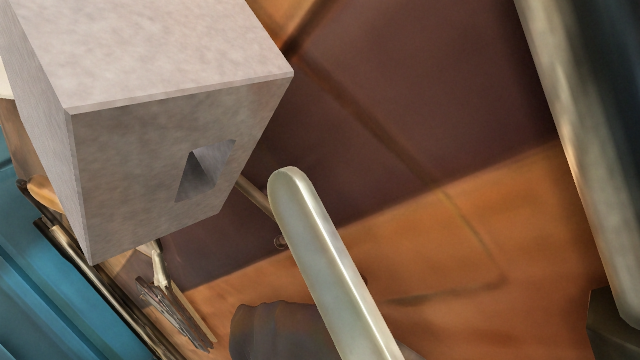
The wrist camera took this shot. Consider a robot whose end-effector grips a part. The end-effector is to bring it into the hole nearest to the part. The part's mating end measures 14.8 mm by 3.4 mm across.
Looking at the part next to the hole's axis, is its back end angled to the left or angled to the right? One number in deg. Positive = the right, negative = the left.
-5.5

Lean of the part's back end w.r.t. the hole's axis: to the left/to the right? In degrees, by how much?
Left, 5.5°

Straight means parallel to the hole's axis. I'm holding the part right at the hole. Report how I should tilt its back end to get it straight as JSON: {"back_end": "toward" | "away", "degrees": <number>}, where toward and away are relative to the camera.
{"back_end": "toward", "degrees": 2.5}

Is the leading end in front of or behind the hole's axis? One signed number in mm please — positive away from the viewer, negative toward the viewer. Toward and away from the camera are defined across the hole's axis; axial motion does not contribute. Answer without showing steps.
2

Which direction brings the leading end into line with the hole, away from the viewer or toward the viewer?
Toward

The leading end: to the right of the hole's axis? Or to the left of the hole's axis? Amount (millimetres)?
Right, 13 mm

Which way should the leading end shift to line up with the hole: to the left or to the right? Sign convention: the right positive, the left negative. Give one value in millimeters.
-13

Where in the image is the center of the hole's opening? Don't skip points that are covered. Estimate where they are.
x=203, y=173

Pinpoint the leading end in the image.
x=277, y=171

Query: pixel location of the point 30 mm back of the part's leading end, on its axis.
x=346, y=308

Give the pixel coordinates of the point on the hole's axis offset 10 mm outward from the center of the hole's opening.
x=228, y=215

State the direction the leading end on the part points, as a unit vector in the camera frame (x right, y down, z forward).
[-0.46, -0.87, 0.18]

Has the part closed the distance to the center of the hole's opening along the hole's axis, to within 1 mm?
No

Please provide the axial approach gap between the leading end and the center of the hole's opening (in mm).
7 mm

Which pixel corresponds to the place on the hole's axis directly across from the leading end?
x=219, y=201

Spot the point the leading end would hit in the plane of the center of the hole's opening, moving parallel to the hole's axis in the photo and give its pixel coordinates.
x=260, y=145
